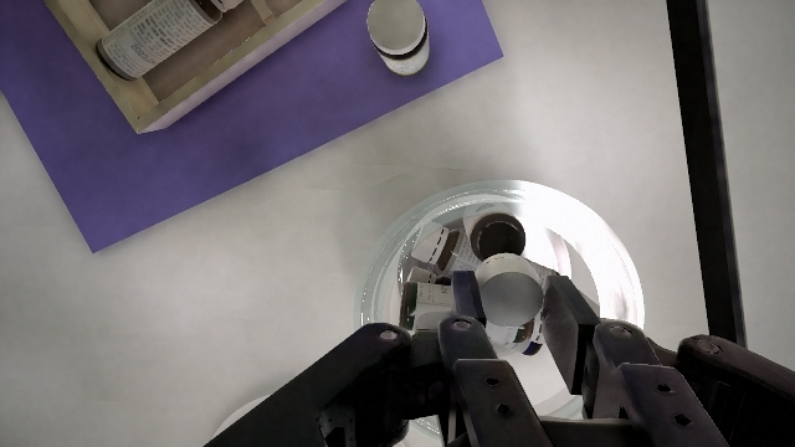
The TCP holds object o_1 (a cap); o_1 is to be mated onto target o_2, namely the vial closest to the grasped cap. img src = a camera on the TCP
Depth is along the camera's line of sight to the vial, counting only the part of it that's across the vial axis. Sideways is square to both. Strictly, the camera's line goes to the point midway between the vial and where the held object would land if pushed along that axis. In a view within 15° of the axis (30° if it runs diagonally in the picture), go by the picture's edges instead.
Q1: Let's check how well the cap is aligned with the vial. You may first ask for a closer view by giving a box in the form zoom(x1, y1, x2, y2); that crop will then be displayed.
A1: zoom(460, 200, 590, 330)
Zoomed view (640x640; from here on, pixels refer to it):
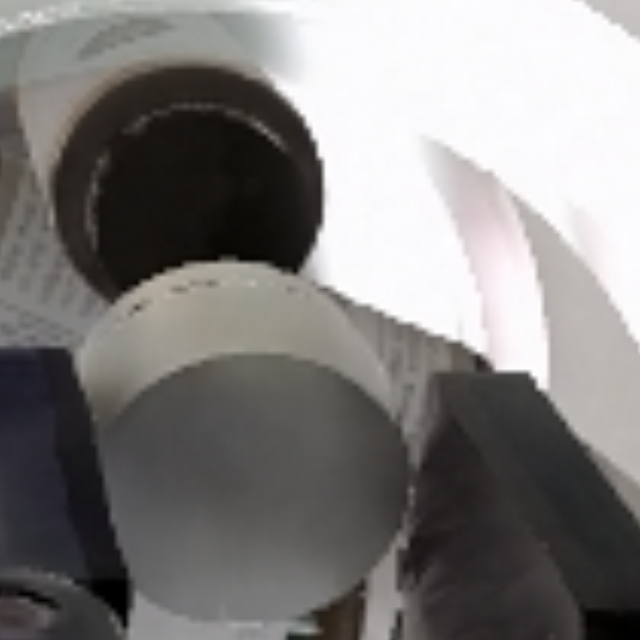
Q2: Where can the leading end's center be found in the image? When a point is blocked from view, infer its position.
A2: (219, 390)
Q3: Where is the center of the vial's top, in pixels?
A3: (202, 222)
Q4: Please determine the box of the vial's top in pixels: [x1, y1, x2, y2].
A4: [94, 117, 311, 325]
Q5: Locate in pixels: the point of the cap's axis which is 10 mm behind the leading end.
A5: (239, 465)
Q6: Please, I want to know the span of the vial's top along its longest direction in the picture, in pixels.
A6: 222 px
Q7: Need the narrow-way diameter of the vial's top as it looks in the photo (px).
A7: 208 px
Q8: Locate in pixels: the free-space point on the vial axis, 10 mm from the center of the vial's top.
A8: (219, 251)
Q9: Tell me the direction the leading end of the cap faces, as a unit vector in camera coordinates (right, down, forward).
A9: [0.06, -0.40, 0.92]
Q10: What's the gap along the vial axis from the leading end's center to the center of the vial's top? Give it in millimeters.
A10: 35.5 mm
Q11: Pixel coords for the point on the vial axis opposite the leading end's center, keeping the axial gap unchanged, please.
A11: (268, 339)
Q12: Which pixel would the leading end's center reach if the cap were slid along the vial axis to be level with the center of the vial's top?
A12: (161, 265)
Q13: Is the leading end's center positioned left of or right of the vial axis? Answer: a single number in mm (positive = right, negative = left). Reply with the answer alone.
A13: -4.7
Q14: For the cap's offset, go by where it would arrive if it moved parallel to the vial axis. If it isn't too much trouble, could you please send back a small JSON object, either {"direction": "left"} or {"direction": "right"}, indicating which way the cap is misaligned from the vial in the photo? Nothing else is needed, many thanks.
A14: {"direction": "left"}
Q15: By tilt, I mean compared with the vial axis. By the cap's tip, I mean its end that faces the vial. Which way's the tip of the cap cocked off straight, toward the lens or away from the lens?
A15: Toward
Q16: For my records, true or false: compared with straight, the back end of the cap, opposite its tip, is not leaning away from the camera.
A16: False
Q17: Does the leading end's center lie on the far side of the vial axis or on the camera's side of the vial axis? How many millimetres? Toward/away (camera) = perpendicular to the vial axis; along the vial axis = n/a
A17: Far side, 1.8 mm
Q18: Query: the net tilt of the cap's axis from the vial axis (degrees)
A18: 12.4 degrees
